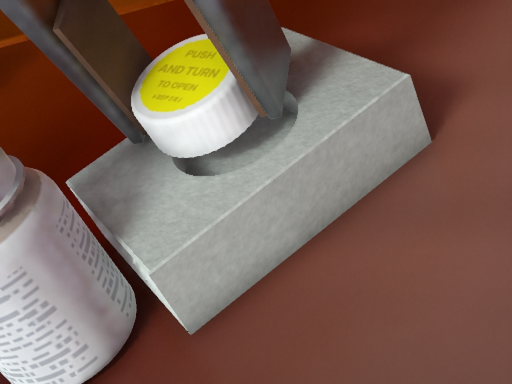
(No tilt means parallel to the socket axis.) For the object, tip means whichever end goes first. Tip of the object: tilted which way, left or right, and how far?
3.7° to the right
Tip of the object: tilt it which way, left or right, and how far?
3.7° to the left
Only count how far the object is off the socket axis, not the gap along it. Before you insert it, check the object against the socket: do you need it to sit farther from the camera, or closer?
Closer
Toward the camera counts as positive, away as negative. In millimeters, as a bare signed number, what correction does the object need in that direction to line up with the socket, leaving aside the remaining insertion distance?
11.1
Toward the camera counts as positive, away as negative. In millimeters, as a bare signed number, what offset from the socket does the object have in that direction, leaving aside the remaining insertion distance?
-11.1
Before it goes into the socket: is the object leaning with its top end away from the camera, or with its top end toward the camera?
toward
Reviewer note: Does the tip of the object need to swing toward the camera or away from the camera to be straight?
The tip needs to swing 6.6° toward the camera.
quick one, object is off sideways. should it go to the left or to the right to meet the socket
to the right
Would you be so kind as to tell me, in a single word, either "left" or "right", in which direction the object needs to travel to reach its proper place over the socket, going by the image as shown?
right
